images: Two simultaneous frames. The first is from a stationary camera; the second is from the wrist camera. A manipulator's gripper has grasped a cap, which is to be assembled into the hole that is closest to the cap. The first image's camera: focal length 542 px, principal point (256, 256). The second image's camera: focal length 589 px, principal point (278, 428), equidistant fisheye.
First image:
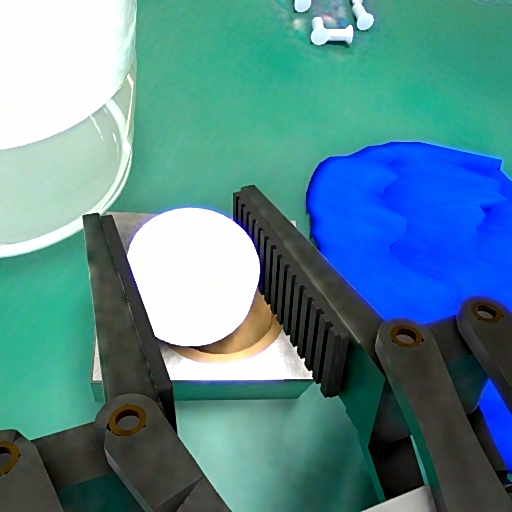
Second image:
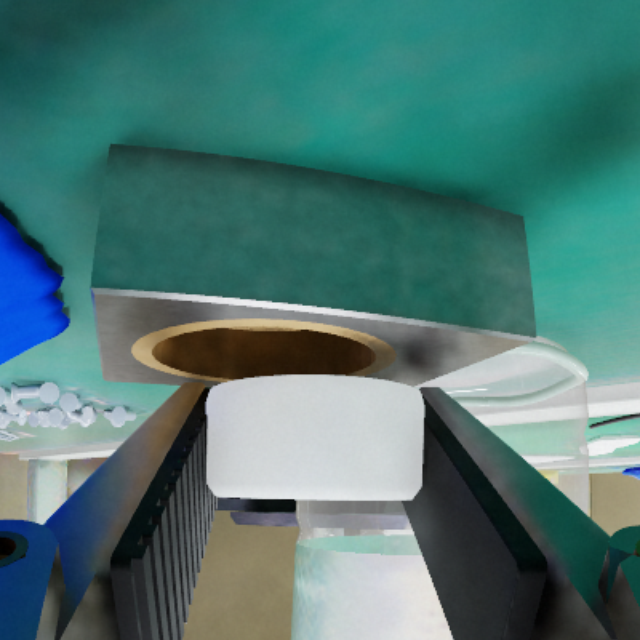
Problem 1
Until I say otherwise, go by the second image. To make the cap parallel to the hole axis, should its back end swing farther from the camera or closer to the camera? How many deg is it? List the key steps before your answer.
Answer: If it were straight, the cap would be seen about 80° from end-on
It's seen about 81° from end-on
Its back end leans 81 - 80 = 1° farther from the camera, so its leading end points closer to the camera
So: 1° closer
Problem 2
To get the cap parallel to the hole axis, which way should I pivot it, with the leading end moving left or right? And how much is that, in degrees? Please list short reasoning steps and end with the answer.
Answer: Leading end at (315, 395)
10 mm back along its center line: (314, 455)
If it were straight, that would be at (314, 455)
The difference has a component of 0.2 px left
At about 6.09 px/mm, that's 0.2 / 6.09 = 0.0 mm
Its back end leans asin(0.0 / 10) = 0° that way
So: 0°
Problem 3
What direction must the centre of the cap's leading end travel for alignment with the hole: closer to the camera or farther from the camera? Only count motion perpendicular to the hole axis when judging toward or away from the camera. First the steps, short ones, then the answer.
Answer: The second image: leading end at (315, 395), hole at (263, 358)
The first image: leading end at (190, 288), hole at (218, 295)
Let g be the gap along the axis, d the offset away from the second image's camera, and s the offset to the right in the second image
s ≈ 8.6 mm
In the second image it looks 5.9 mm out along the axis: 0.97 g + 0.24 d - 0.01 s = 5.9
In the first image it looks -0.3 mm out along the axis: 0.43 g + 0.76 d - 0.48 s = -0.3
Solving: g = 5.7 mm, d = 1.8 mm
So: Closer
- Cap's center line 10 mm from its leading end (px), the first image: (193, 272)
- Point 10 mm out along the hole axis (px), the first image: (222, 280)
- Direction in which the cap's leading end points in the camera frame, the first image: [-0.18, 0.49, 0.85]
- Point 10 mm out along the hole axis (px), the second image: (262, 418)
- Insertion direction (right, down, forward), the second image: [0.02, -0.99, 0.12]
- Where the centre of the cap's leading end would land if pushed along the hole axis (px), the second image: (315, 362)
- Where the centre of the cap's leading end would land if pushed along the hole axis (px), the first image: (188, 296)
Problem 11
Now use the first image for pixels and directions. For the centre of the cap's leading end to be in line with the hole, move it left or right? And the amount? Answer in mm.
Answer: 8.4 mm right
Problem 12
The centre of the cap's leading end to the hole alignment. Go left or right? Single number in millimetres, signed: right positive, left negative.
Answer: 8.4
